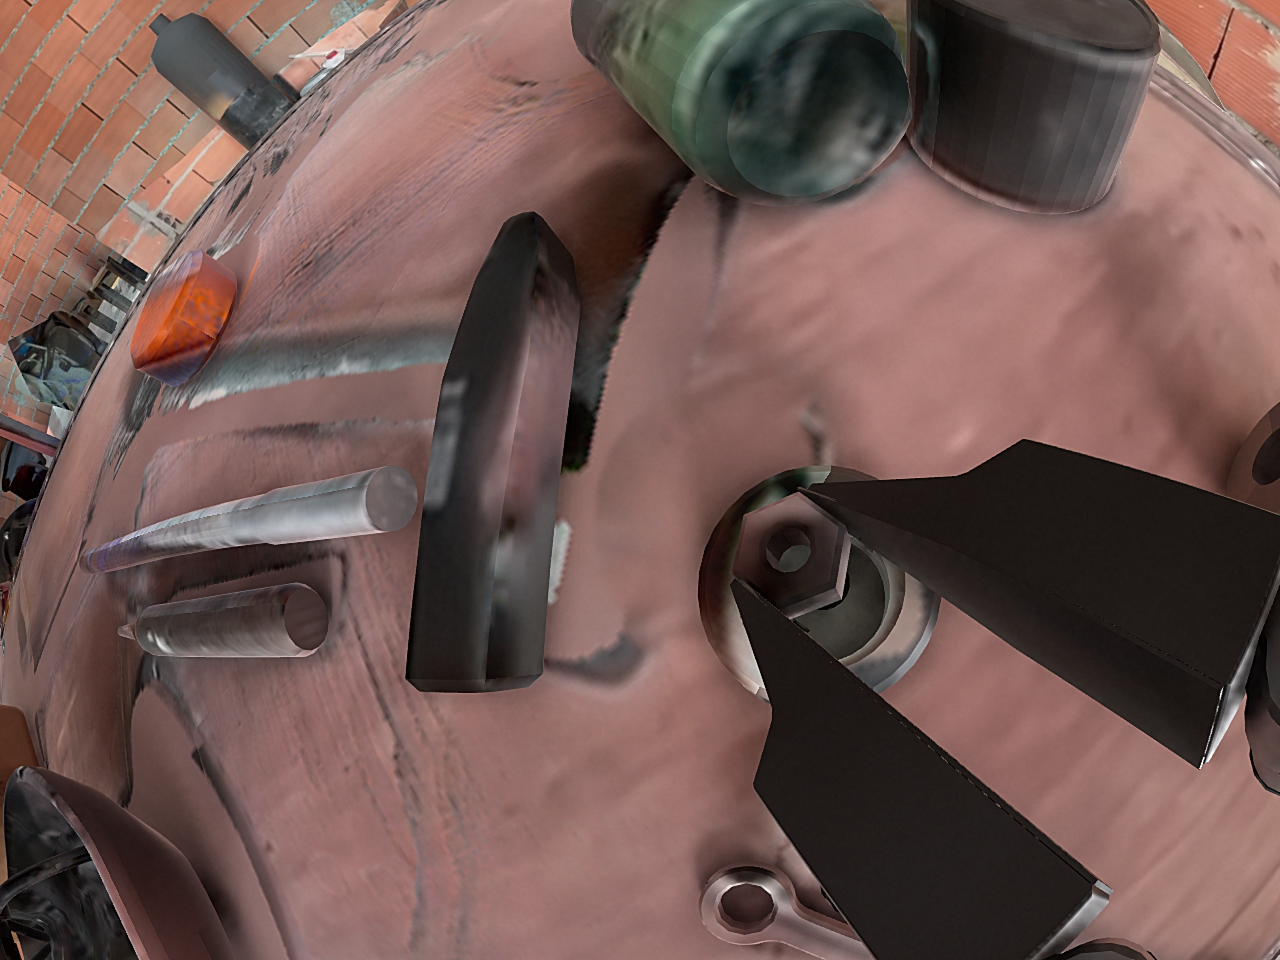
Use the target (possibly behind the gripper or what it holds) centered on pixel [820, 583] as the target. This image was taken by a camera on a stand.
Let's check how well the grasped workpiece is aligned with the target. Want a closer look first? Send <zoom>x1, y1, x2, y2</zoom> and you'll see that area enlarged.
<zoom>690, 380, 1000, 690</zoom>
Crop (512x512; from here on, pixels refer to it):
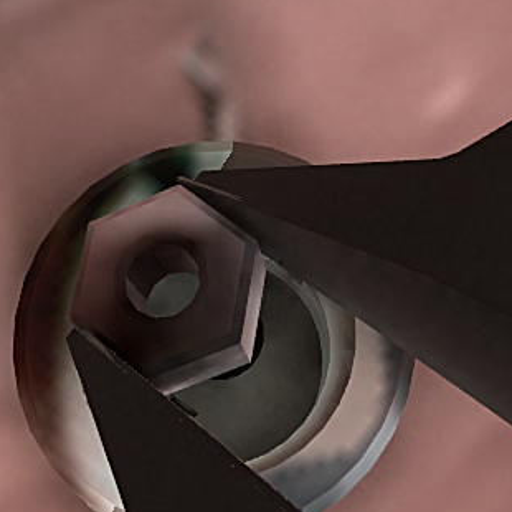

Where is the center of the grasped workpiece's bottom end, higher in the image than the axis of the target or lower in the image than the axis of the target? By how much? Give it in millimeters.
Higher, 2.4 mm

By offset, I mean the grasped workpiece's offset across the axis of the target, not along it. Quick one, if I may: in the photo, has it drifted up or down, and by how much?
Up, 2.4 mm

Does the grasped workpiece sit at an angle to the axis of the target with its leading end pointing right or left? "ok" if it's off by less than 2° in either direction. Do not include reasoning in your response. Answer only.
Right

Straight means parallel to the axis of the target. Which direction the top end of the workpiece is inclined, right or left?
It is inclined to the left.

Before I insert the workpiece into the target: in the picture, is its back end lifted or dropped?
Lifted

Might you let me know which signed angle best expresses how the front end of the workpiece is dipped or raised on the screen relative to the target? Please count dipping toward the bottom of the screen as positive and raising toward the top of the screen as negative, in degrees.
+6°

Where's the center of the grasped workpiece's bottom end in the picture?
(181, 307)

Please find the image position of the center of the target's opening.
(215, 336)

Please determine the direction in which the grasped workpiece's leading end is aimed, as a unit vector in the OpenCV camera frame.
[0.43, 0.37, 0.83]

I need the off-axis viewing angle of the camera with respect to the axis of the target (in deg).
6°

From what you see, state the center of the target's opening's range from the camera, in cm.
8.4 cm

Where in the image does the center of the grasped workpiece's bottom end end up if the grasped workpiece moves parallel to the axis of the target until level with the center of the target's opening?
(183, 313)
